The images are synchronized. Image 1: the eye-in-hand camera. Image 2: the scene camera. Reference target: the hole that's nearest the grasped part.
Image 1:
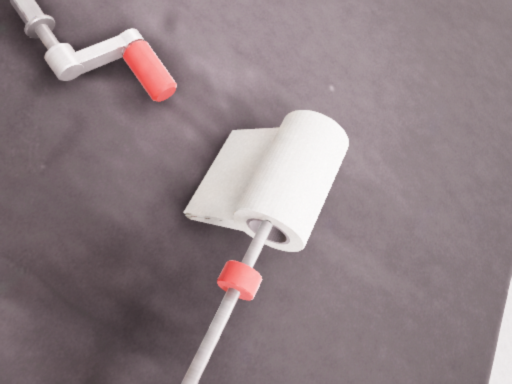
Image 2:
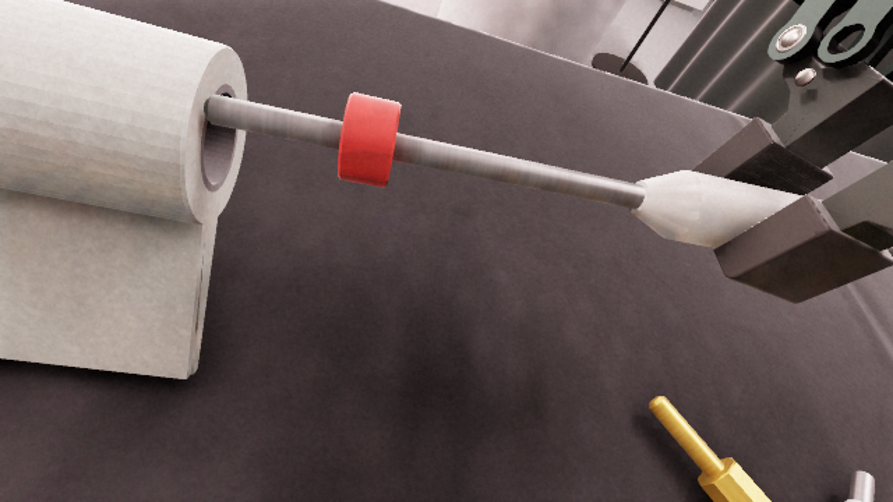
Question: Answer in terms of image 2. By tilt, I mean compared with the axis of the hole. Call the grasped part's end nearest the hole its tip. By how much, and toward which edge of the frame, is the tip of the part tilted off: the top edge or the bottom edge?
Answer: 2° toward the bottom edge
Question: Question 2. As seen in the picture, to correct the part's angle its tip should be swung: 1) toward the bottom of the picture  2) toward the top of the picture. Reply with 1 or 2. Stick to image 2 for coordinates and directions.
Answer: 2
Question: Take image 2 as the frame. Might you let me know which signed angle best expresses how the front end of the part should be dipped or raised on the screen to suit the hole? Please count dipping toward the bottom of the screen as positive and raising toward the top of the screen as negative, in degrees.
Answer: -2°
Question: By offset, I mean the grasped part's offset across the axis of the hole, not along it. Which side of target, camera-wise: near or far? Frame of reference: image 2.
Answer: Near.
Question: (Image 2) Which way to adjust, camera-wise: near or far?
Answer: Far.
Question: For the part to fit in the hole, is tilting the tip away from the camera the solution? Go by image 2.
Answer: No
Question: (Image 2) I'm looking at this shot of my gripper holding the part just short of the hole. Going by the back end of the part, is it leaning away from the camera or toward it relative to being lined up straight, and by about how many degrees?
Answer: Toward the camera, 2°
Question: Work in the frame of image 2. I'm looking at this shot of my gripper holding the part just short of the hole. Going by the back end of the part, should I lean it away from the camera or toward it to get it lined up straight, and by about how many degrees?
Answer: Away from the camera, 2°
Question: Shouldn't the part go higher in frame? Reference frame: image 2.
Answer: No
